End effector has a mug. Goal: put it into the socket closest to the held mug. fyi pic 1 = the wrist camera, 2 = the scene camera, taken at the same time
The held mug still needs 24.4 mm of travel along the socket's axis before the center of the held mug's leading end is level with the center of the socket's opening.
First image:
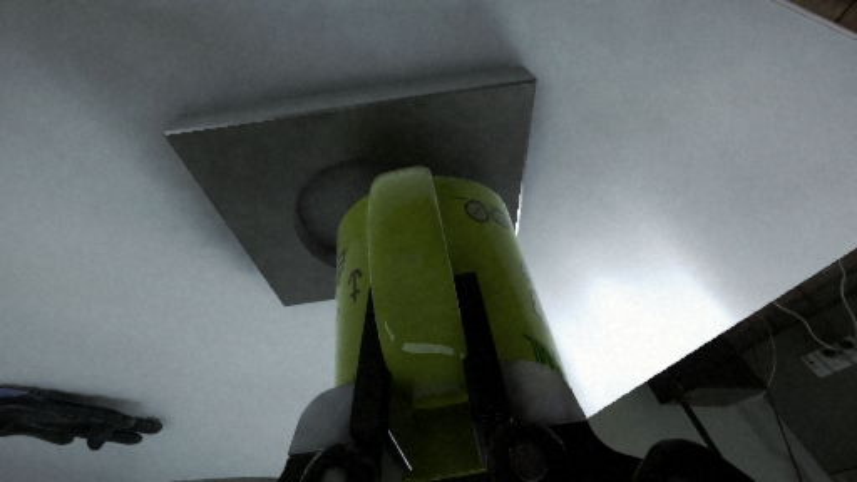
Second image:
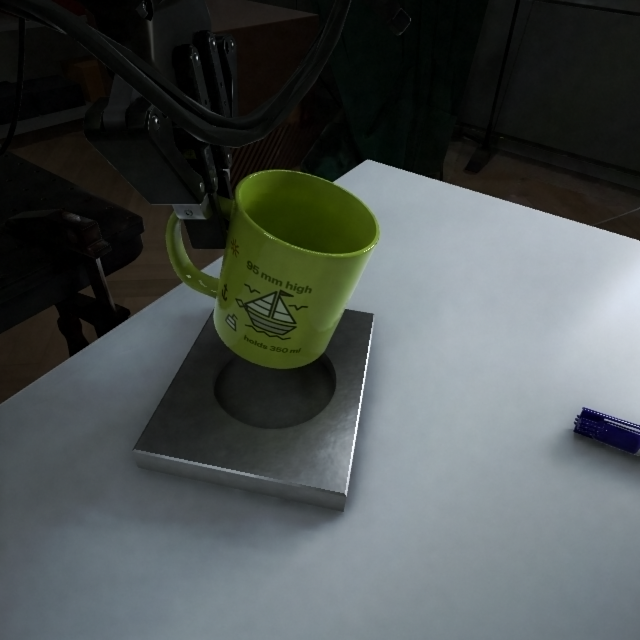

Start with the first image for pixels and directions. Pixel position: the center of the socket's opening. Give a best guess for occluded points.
(372, 225)
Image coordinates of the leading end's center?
(424, 235)
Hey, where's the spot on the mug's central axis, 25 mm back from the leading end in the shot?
(431, 280)
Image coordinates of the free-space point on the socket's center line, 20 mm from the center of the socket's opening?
(372, 250)
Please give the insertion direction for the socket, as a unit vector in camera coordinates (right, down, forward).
[-0.11, -0.68, 0.72]
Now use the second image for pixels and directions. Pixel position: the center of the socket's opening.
(275, 376)
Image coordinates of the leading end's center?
(273, 322)
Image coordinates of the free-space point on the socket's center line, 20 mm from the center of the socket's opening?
(274, 357)
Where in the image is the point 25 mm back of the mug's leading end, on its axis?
(281, 297)
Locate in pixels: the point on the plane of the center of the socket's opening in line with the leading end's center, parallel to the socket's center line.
(273, 346)
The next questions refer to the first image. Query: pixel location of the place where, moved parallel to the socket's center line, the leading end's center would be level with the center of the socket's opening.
(419, 205)
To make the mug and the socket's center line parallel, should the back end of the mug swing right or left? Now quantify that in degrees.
2° left
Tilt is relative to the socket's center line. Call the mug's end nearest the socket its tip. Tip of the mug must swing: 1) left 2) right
2
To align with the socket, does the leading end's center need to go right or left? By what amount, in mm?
27 mm left
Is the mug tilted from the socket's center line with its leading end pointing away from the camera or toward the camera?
toward
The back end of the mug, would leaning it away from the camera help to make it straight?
No
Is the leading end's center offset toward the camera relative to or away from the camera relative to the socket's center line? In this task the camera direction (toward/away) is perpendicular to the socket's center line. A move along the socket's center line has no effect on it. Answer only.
toward
